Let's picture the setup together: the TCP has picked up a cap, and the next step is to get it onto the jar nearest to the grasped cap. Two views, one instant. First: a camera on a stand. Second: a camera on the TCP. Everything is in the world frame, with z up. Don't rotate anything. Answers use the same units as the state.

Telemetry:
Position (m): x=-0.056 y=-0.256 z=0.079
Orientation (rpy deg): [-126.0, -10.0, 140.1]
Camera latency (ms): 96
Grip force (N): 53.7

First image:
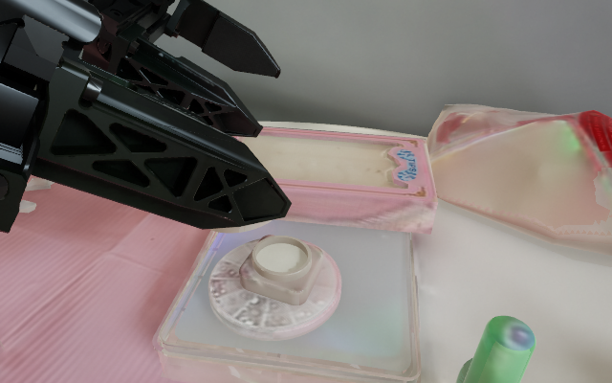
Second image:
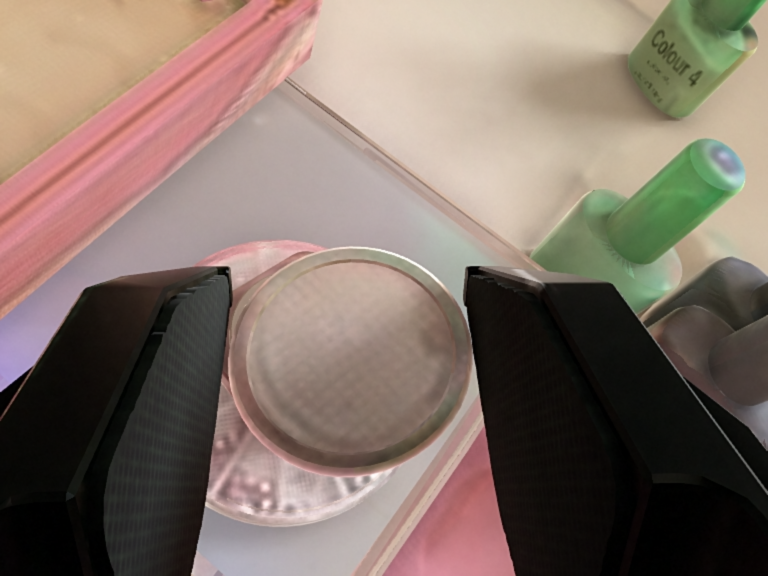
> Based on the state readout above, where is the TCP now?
x=-0.056 y=-0.256 z=0.079
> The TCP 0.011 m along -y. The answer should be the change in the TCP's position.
x=0.000 y=-0.011 z=0.000
